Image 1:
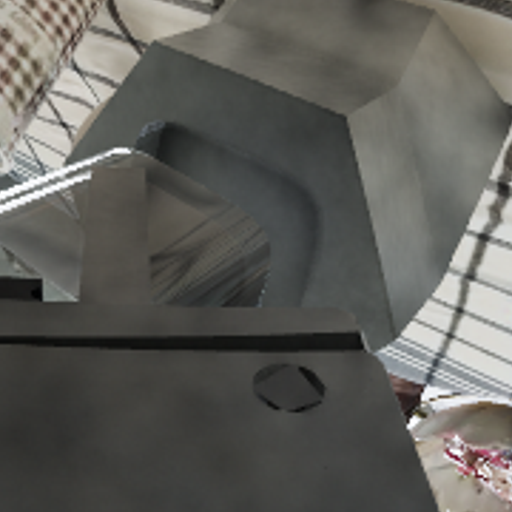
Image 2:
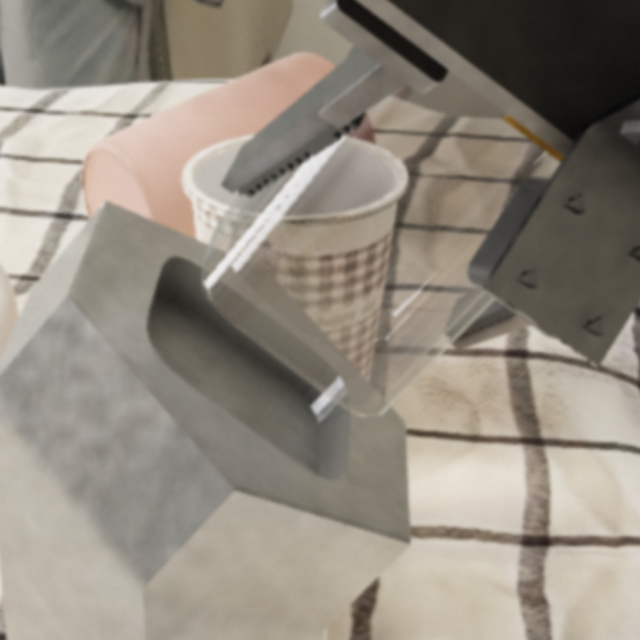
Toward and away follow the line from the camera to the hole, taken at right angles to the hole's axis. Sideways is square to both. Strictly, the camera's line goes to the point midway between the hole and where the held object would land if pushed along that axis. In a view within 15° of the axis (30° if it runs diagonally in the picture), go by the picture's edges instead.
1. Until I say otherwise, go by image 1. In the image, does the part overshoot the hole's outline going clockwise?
Yes.
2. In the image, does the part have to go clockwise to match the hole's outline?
No.
